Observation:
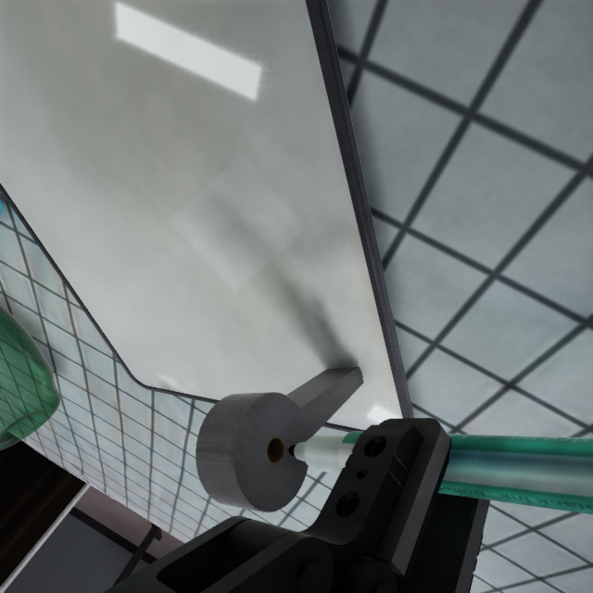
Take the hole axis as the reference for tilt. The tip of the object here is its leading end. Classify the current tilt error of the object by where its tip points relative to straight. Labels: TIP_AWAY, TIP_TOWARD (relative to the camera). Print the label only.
TIP_AWAY

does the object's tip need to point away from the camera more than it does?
no

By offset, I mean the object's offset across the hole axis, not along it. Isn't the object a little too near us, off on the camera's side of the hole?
No
